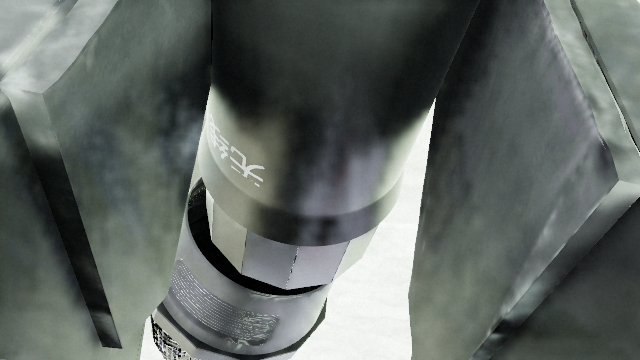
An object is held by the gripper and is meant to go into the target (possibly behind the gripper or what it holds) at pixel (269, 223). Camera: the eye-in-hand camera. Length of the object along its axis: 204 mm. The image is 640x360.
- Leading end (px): (290, 213)
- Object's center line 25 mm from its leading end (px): (306, 143)
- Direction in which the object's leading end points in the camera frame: [-0.16, 0.58, 0.80]
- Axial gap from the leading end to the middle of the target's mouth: 10 mm
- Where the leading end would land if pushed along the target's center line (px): (276, 237)
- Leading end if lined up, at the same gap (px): (283, 198)
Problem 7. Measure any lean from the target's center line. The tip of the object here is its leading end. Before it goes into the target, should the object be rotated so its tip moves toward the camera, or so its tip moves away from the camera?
It should be rotated so its tip moves toward the camera.
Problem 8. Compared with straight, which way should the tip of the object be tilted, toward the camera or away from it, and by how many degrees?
Toward the camera, 10.7°
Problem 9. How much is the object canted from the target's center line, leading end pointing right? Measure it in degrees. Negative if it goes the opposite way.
+9.7
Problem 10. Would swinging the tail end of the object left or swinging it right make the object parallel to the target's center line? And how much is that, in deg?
Right, 9.7°
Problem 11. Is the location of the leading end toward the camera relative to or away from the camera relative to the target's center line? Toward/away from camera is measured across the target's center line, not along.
Toward
